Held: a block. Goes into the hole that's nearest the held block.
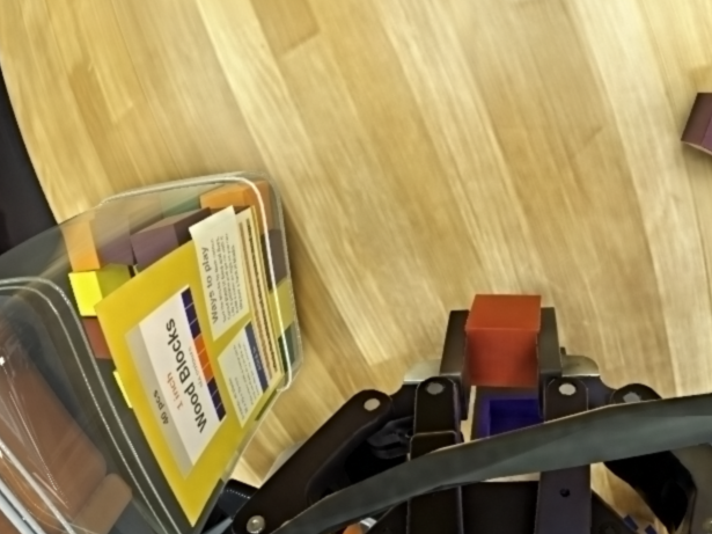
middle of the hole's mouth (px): (523, 420)
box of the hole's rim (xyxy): [486, 398, 562, 445]
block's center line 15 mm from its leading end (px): (506, 334)
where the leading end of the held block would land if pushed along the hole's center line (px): (509, 419)
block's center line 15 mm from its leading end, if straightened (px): (505, 332)
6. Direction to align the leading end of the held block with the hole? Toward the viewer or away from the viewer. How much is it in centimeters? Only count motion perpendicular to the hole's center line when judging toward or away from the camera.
toward, 0.08 cm
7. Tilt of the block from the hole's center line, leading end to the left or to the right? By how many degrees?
0°
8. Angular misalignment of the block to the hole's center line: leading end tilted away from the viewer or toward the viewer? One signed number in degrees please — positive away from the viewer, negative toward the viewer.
4
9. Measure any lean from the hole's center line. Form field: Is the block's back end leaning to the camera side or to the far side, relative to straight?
The back end leans 4° to the camera side.
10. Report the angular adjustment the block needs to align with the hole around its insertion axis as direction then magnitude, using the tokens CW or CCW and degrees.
CCW 5
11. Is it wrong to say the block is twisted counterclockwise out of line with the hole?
Yes
